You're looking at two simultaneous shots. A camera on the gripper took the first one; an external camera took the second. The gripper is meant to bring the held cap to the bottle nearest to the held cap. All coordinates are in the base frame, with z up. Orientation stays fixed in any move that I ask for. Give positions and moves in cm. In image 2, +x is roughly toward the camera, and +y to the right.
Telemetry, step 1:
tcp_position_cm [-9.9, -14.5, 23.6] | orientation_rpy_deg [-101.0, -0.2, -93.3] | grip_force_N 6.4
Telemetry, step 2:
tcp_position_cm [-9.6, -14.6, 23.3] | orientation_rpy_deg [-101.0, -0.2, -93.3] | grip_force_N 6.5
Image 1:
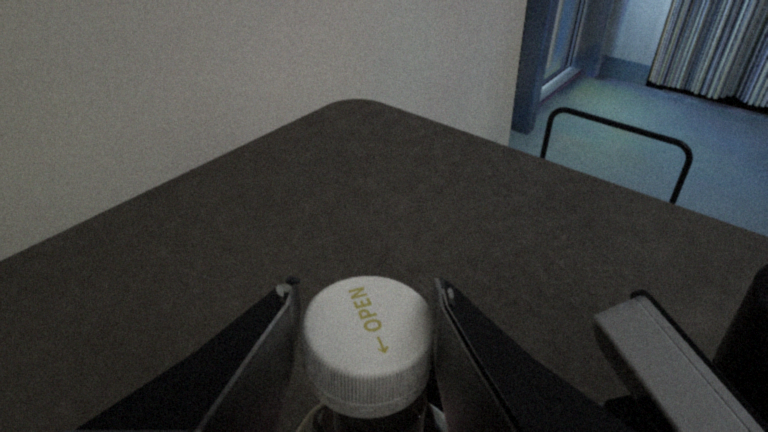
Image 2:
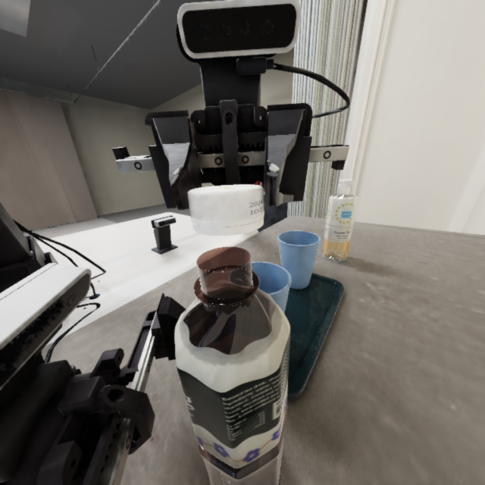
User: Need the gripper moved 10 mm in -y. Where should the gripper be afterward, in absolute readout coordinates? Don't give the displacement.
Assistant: [-9.6, -15.6, 23.3]
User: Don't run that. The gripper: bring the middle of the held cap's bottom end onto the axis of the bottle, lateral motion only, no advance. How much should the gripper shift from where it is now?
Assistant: [0.2, -0.3, 0.0]
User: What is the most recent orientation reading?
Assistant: [-101.0, -0.2, -93.3]
